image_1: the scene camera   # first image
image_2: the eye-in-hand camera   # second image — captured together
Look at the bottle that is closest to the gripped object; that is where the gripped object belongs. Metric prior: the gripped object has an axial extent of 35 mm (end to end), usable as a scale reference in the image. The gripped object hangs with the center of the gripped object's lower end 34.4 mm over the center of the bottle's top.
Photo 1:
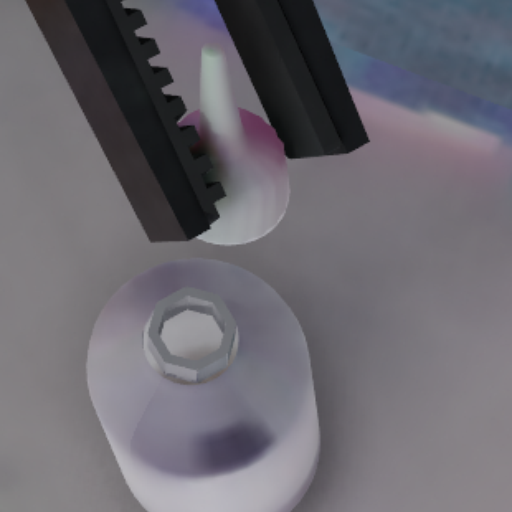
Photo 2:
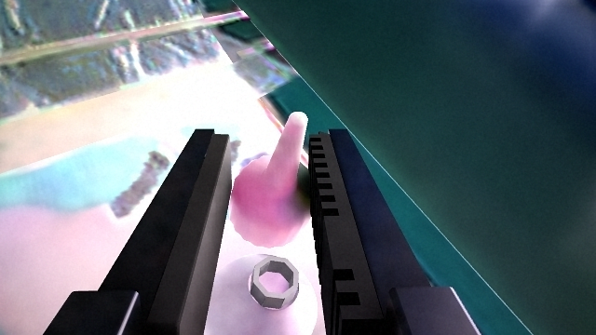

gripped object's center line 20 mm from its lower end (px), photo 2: [281, 165]
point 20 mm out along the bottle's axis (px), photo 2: [291, 236]
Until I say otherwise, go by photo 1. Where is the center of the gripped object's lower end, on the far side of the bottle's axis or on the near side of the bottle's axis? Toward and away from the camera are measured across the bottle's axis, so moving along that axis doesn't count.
far side
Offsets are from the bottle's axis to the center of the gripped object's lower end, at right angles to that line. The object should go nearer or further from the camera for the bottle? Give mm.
Nearer, 7.7 mm.
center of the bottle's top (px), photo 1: [192, 328]
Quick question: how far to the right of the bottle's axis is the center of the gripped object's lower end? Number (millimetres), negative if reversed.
4.0
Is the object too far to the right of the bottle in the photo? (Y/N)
Y
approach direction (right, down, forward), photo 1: [-0.02, 0.32, 0.95]
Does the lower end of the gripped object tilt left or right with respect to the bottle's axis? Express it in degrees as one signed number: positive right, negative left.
4
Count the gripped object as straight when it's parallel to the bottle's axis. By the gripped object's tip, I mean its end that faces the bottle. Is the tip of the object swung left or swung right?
It's swung right.
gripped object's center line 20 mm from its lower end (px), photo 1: [221, 113]
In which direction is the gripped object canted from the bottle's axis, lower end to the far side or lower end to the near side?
near side
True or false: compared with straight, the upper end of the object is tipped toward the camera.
False
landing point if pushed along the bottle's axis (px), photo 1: [222, 279]
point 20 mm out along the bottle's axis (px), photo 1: [193, 283]
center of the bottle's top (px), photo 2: [276, 276]
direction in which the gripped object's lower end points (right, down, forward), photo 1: [0.04, 0.49, 0.87]
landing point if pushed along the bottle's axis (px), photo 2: [246, 287]
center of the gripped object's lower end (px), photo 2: [268, 212]
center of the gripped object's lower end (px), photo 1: [228, 195]
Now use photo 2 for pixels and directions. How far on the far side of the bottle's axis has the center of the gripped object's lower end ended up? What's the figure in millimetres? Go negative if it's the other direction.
-5.8
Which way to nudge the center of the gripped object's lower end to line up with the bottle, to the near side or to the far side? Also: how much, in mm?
5.8 mm to the far side
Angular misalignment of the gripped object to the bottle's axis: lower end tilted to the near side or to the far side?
far side
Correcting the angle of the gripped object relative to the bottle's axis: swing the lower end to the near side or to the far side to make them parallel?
near side
